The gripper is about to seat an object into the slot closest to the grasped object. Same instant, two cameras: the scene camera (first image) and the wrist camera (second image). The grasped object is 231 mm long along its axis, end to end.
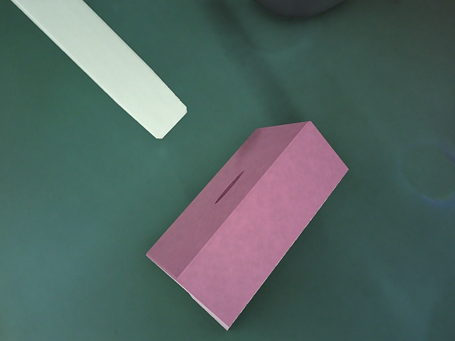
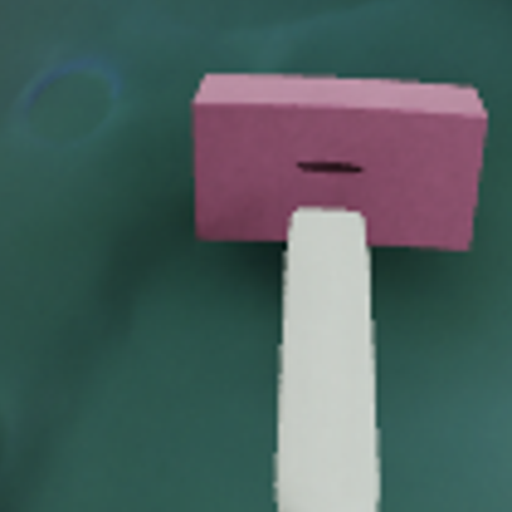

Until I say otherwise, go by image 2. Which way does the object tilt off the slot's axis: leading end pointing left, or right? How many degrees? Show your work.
Leading end at (327, 211)
50 mm back along its center line: (328, 337)
If it were straight, that would be at (325, 316)
The difference has a component of 3.0 px right
At about 5.14 px/mm, that's 3.0 / 5.14 = 0.6 mm
Its tail end leans asin(0.6 / 50) = 1° that way, so its leading end points left
Final answer: 1° left

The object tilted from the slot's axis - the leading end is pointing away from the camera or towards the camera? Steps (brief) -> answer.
Leading end at (327, 211)
50 mm back along its center line: (328, 337)
If it were straight, that would be at (325, 316)
The difference has a component of 21.0 px away from the camera
At about 4.4 px/mm, that's 21.0 / 4.4 = 4.8 mm
Its tail end leans asin(4.8 / 50) = 6° that way, so its leading end points towards the camera
Final answer: Towards
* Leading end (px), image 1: (174, 125)
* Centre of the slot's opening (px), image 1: (229, 186)
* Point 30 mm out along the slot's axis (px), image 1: (178, 132)
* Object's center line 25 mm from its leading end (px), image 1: (123, 75)
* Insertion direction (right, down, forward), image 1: [0.64, 0.69, 0.33]
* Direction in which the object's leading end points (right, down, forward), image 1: [0.69, 0.68, 0.24]
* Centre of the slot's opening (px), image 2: (329, 167)
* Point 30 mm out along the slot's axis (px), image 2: (328, 211)
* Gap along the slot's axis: 33.2 mm
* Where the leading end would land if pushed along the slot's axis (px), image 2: (328, 162)
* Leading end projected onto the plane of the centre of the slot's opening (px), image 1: (232, 186)
